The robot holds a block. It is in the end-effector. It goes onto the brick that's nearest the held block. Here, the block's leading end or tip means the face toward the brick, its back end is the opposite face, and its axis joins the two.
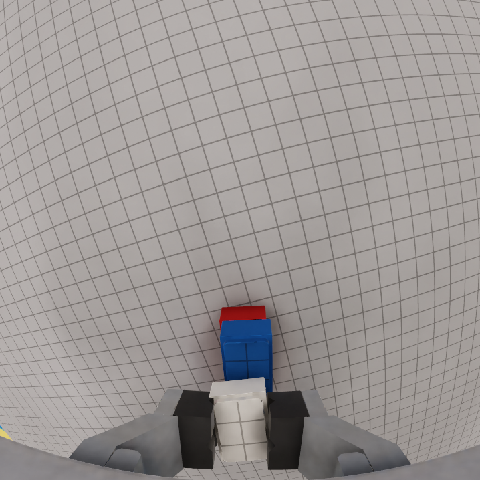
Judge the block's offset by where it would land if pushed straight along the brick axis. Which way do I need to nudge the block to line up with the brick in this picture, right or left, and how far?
Right, 1.9 mm

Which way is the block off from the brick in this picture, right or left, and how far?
Left, 1.9 mm

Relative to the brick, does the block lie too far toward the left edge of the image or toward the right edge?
It lies too far toward the left edge.

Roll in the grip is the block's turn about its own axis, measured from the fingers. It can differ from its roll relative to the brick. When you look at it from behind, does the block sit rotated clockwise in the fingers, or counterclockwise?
counterclockwise

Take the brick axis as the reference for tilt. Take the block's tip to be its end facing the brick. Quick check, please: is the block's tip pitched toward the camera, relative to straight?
No

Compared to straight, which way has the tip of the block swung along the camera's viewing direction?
Away from the camera

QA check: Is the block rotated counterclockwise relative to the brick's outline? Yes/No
Yes

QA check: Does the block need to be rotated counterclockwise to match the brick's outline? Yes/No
No

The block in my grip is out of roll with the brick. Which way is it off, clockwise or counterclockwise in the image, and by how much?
Counterclockwise, by 4°.
